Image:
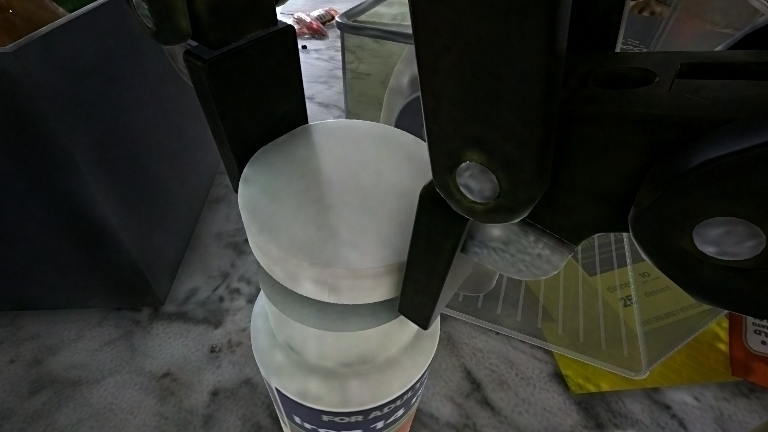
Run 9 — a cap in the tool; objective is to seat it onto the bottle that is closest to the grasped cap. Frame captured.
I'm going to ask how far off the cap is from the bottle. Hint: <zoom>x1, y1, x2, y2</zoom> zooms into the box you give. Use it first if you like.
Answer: <zoom>130, 72, 490, 432</zoom>
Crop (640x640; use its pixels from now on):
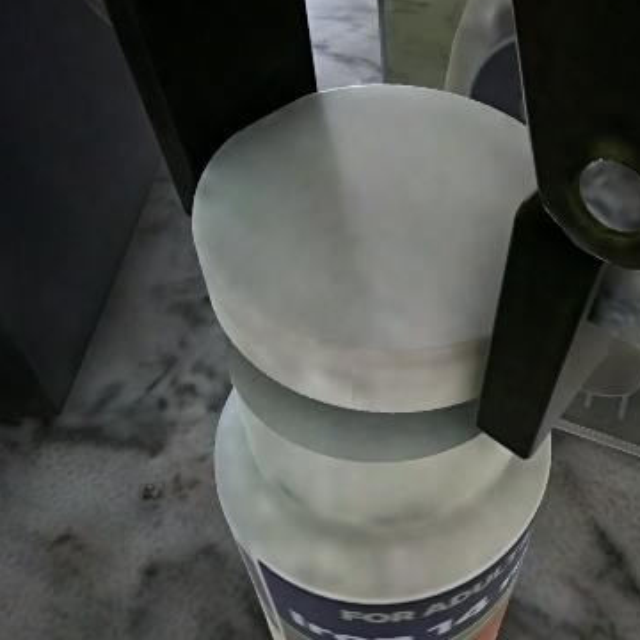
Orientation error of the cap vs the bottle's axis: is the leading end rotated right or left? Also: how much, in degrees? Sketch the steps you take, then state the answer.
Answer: Leading end at [394, 253]
10 mm back along its center line: [397, 197]
If it were straight, that would be at [395, 193]
The difference has a component of 2.8 px right
At about 8.35 px/mm, that's 2.8 / 8.35 = 0.3 mm
Its top leans asin(0.3 / 10) = 2° that way, so its leading end points left
Answer: Left, 2°
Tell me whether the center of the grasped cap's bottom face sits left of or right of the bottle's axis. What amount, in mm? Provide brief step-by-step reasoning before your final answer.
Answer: Leading end at [394, 253], bottle at [385, 321]
Gap along the axis ≈ 7.1 mm
Pushed straight on, it lands at [394, 291]
Its miss has a component of 8.9 px right
Scale that way ≈ 7.42 px/mm
Offset = 8.9 / 7.42 = 1.2 mm
Answer: Right, 1.2 mm
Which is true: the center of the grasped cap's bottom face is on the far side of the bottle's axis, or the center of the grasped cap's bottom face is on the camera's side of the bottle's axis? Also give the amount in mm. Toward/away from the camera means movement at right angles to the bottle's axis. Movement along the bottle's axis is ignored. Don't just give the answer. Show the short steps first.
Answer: Leading end at [394, 253], bottle at [385, 321]
Gap along the axis ≈ 7.1 mm
Pushed straight on, it lands at [394, 291]
Its miss has a component of 30.3 px away from the camera
Scale that way ≈ 5.49 px/mm
Offset = 30.3 / 5.49 = 5.5 mm
Answer: Far side, 5.5 mm
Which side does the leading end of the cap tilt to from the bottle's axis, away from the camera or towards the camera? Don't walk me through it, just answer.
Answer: Away
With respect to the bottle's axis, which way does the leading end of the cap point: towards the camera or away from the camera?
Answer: Away
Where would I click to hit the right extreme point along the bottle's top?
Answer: [538, 320]
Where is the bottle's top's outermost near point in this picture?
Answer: [384, 463]
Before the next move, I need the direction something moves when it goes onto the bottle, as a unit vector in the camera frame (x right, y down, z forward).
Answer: [-0.06, 0.73, 0.69]
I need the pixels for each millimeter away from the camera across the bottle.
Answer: 5.8
